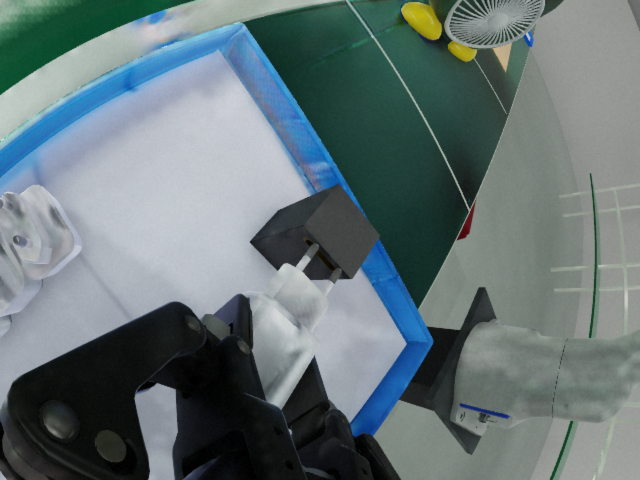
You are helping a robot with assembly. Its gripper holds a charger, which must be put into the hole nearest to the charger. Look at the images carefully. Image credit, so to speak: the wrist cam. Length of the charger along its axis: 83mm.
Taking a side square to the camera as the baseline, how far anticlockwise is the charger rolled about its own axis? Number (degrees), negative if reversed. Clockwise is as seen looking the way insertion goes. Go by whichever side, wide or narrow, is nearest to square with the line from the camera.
-25
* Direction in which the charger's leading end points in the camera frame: [0.53, -0.70, 0.48]
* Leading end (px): (328, 256)
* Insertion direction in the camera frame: [0.54, -0.70, 0.47]
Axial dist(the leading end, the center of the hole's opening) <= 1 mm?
Yes
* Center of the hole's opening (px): (321, 255)
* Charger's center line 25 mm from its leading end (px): (301, 295)
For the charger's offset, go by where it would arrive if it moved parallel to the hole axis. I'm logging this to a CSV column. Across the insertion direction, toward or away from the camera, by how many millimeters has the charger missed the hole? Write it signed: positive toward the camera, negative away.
5.7
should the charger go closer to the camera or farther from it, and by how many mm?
farther from the camera, 5.7 mm
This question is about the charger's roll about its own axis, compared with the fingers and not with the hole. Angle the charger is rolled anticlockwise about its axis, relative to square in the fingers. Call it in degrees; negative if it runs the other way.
+3
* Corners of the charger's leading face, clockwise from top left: (313, 242), (316, 241), (344, 270), (340, 271)
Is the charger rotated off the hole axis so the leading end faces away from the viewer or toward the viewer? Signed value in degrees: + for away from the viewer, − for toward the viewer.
+1
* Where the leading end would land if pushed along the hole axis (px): (329, 255)
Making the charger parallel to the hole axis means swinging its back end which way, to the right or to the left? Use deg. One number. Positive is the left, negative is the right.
+1
